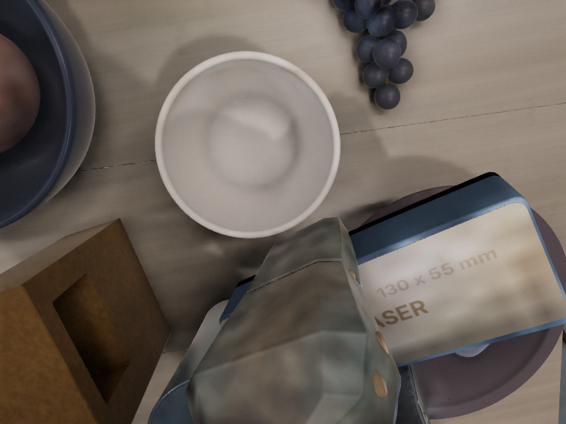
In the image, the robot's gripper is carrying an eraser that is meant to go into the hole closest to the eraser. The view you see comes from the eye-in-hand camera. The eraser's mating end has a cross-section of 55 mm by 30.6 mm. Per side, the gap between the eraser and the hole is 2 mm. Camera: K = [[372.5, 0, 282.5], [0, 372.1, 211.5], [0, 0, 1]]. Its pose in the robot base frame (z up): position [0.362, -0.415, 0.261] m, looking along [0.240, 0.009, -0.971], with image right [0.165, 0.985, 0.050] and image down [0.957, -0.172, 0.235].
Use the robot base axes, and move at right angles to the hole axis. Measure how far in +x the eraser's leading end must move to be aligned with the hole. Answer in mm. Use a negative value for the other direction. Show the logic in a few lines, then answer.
Move down in the image ≈ -27.0 mm, along [0.88, 0.13, 0.45]
Move away from the camera ≈ -2.6 mm, along [0.45, 0.07, -0.89]
x: -27.0 × 0.88 + -2.6 × 0.45 = -24.9 mm
So: -24.9

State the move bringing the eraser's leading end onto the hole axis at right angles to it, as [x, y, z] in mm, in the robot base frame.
[-25.0, -3.7, -9.9]

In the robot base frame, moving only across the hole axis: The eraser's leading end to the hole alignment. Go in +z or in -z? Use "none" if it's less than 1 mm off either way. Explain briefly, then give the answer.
Move down in the image ≈ -27.0 mm, along [0.88, 0.13, 0.45]
Move away from the camera ≈ -2.6 mm, along [0.45, 0.07, -0.89]
z: -27.0 × 0.45 + -2.6 × -0.89 = -9.8 mm
So: -z

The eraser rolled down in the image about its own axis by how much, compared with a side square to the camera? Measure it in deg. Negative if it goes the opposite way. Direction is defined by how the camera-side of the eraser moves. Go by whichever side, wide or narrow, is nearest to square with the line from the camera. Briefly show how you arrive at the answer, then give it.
Across its leading end, its midline runs from (226, 301) to (281, 378)
Square to the camera, that would run from (239, 291) to (271, 395)
So it's rolled about 34° down in the image
So: 34

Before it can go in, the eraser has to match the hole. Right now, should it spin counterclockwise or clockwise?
clockwise

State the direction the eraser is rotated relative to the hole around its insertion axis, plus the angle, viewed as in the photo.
counterclockwise, 3°

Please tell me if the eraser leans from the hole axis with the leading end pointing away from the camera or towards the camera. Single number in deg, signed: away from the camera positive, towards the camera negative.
20

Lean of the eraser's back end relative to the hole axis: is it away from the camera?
No

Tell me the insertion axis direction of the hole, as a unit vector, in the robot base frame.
[0.15, -0.99, 0.00]

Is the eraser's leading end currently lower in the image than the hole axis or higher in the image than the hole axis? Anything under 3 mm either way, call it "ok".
Lower

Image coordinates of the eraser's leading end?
(255, 341)

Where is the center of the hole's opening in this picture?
(96, 335)

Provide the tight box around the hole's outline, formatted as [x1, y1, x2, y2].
[51, 272, 130, 405]

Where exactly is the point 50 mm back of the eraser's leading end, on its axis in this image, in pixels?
(344, 309)

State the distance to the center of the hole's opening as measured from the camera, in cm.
22.6 cm

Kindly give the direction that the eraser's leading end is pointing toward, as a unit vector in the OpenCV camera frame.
[-0.84, 0.41, 0.35]

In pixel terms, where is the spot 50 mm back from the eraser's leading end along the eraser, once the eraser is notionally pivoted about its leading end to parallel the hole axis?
(349, 311)

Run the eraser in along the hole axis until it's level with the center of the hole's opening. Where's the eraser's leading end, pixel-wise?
(108, 387)
